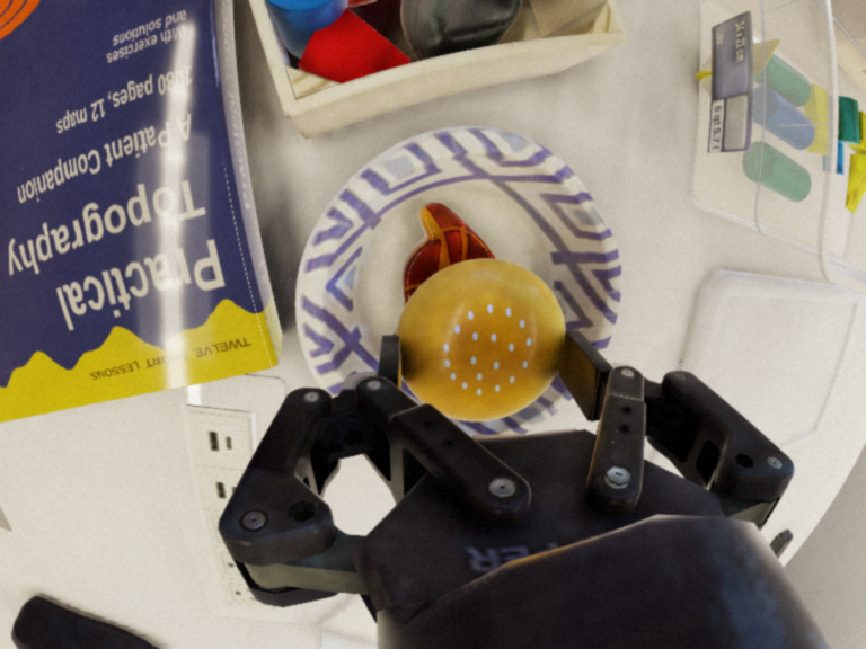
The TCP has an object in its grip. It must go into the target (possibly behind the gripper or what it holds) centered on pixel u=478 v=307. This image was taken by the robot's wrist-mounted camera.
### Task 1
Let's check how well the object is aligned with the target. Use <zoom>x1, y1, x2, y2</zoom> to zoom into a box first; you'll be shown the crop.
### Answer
<zoom>200, 70, 690, 560</zoom>
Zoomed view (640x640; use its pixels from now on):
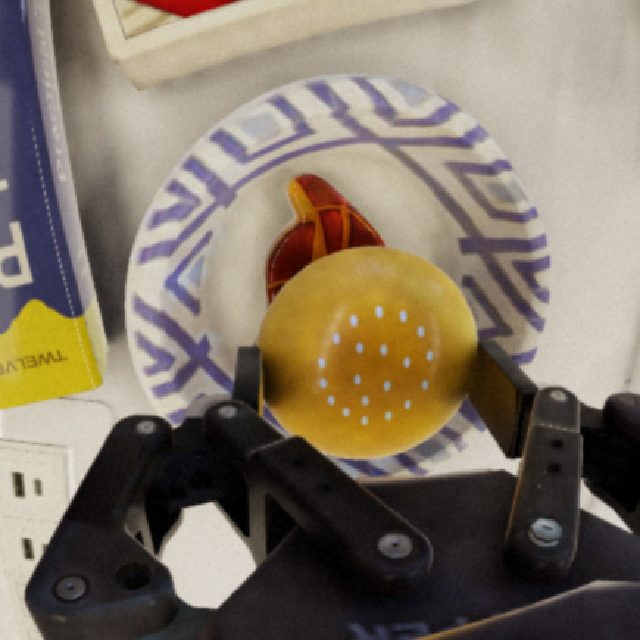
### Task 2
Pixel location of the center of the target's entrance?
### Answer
[364, 309]
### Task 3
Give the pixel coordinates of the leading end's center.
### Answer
[368, 357]
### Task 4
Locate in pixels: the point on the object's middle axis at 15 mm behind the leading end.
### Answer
[377, 376]
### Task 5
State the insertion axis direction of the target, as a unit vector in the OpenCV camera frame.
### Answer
[-0.20, -0.33, 0.92]
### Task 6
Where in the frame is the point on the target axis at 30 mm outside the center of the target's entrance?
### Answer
[396, 341]
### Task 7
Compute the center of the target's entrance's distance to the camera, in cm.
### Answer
17.7 cm
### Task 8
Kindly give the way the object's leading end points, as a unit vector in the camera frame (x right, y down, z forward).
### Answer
[-0.07, -0.33, 0.94]
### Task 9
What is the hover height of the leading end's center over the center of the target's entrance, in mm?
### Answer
8.7 mm
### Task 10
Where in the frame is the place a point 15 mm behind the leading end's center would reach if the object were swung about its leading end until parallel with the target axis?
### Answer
[384, 376]
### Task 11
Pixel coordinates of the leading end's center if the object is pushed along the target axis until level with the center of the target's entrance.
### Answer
[360, 347]
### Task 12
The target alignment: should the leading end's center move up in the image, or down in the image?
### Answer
up
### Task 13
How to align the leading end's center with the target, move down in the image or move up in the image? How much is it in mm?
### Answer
up, 13.3 mm
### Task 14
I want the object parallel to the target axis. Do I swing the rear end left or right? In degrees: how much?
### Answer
right, 7.4°
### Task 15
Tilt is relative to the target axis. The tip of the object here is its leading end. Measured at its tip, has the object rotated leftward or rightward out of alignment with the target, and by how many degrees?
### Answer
Rightward, 7.4°
